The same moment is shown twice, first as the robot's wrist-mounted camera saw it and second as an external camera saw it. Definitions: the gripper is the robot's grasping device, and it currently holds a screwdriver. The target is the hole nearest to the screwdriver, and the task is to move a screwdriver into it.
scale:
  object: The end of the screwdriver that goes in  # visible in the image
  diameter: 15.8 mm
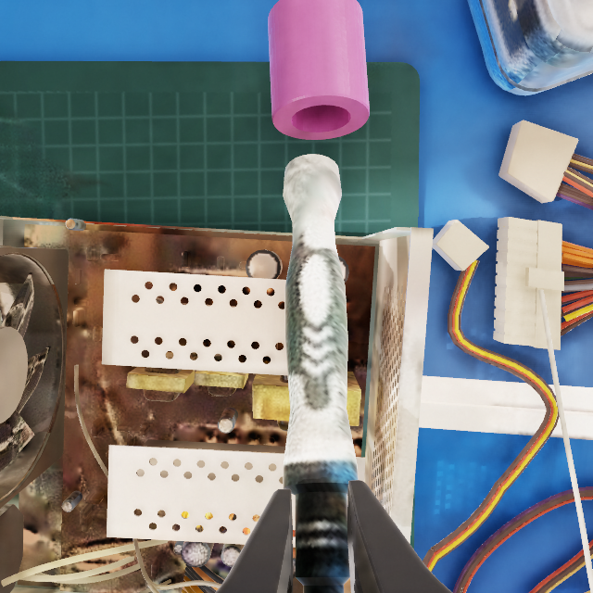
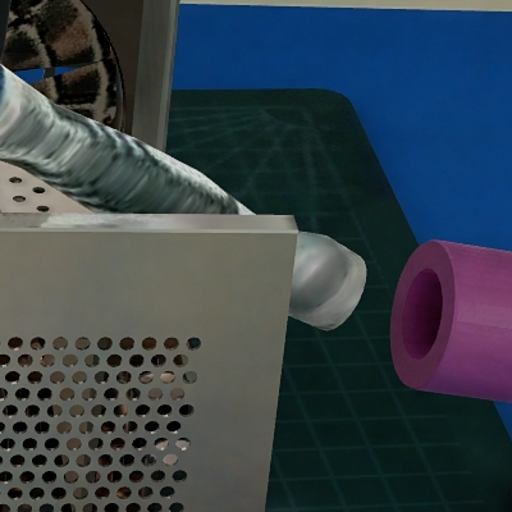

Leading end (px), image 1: (311, 170)
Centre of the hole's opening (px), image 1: (320, 119)
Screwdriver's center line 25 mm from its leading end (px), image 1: (313, 247)
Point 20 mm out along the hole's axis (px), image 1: (324, 187)
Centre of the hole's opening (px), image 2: (422, 314)
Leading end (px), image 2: (342, 294)
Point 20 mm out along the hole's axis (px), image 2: (321, 299)
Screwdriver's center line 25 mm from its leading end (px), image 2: (232, 237)
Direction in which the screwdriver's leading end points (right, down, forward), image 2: [0.78, 0.41, 0.48]
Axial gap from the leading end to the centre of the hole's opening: 14.7 mm
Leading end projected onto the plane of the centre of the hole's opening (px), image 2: (416, 305)
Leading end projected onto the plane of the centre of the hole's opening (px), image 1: (309, 120)
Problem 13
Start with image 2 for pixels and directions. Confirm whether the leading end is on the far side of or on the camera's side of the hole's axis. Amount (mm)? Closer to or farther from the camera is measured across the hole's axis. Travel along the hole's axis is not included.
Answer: 3.0 mm to the far side
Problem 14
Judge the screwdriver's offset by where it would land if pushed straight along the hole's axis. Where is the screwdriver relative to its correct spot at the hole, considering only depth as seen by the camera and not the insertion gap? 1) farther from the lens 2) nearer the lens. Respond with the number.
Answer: 1
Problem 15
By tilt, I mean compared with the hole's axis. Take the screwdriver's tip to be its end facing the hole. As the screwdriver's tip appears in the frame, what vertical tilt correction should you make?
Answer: Tip tilted up
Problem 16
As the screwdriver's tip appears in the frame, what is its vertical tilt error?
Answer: Tip tilted down
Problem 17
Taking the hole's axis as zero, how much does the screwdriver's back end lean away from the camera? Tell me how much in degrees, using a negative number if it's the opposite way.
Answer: -7
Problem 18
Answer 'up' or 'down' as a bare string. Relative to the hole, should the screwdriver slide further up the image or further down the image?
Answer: down
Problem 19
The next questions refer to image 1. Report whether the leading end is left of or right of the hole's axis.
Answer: Left
